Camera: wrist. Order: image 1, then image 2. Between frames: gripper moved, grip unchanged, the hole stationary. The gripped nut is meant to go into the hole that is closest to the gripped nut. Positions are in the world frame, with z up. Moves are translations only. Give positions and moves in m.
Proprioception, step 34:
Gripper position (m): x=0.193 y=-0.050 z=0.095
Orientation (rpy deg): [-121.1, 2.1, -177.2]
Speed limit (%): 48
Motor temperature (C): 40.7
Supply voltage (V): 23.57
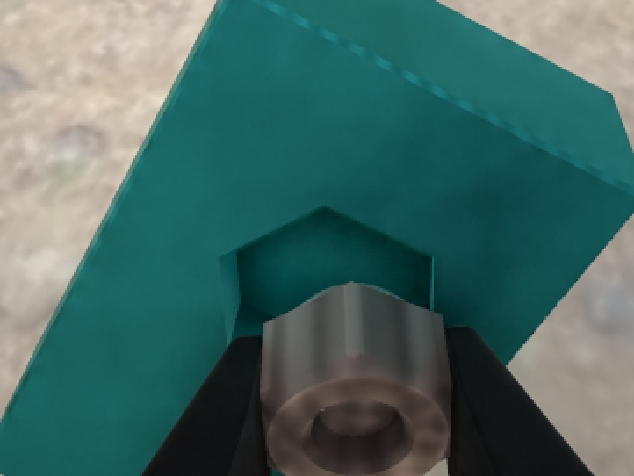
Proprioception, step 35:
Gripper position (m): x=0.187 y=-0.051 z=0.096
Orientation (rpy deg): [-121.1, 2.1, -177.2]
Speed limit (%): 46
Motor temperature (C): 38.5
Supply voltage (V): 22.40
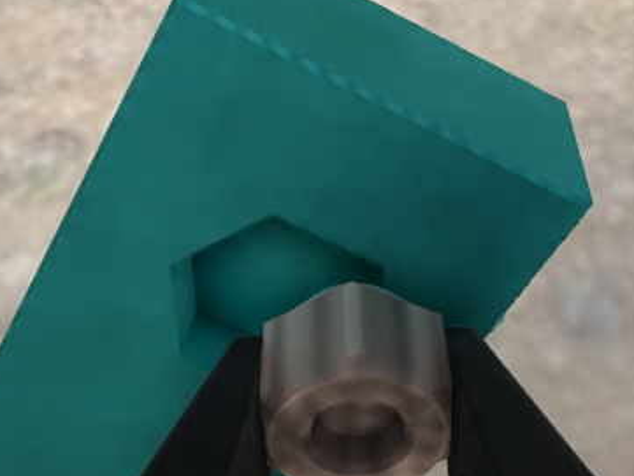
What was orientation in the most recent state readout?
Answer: [-121.1, 2.1, -177.2]
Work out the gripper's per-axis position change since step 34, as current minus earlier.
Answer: x=-0.006 y=-0.001 z=0.001
